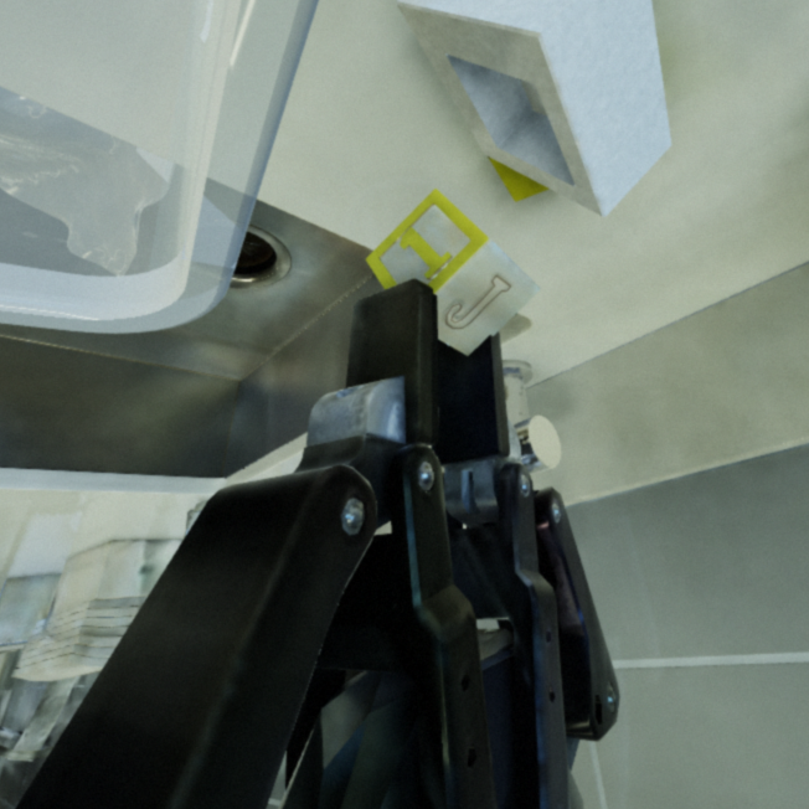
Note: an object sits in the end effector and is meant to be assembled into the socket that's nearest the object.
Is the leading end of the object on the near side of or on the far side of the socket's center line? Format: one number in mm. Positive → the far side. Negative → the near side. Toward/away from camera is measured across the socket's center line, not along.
+9.9

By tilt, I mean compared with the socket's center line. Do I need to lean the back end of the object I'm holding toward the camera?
Yes.

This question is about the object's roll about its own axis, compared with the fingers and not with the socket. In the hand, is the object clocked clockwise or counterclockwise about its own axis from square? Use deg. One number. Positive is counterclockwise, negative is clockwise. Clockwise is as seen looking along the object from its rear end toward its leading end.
+3

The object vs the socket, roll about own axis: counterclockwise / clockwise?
counterclockwise

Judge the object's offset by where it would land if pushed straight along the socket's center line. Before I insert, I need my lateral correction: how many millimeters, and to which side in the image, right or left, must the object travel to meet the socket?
18.0 mm, left

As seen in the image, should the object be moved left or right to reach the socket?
Left

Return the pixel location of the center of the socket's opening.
[512, 121]

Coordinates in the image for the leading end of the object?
[489, 238]

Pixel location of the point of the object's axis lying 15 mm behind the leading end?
[453, 276]

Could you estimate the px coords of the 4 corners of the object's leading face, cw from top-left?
[435, 187], [488, 236], [541, 289], [489, 240]

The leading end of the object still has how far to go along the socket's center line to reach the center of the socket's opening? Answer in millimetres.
25.5 mm

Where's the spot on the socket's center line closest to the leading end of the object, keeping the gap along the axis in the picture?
[446, 188]

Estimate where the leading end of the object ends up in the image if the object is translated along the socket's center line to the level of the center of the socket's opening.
[548, 177]
